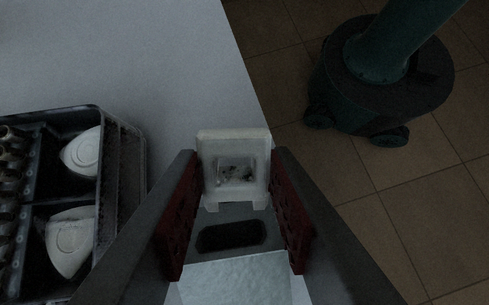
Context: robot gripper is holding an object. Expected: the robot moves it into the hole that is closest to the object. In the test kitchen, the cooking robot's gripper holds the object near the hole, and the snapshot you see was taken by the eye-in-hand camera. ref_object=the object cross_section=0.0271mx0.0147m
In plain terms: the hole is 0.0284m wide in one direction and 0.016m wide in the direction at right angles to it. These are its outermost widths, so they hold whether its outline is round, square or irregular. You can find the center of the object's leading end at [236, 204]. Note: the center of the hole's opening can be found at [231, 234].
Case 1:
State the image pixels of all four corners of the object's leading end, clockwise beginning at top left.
[208, 198], [264, 195], [268, 212], [204, 215]
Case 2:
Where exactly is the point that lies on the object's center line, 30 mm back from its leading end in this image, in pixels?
[233, 140]
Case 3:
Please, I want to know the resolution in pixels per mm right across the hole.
2.3
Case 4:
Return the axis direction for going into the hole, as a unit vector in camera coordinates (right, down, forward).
[0.14, 0.96, 0.26]
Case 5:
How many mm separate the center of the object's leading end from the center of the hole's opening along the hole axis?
13.4 mm
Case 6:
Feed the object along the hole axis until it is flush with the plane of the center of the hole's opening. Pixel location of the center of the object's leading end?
[240, 230]
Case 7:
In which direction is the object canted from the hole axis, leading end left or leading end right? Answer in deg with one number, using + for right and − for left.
-6
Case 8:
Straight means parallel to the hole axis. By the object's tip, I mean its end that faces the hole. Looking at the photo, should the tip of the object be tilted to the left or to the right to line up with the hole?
To the right.
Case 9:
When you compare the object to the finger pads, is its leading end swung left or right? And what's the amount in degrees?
0°
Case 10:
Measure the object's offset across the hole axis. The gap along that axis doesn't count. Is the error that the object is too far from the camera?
Yes
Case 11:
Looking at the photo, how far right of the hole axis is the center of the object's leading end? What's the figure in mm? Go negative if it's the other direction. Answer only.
4.5
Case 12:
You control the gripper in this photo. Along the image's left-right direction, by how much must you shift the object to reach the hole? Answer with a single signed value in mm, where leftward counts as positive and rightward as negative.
+4.5 mm
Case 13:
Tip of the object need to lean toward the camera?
Yes
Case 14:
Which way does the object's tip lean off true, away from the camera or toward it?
Away
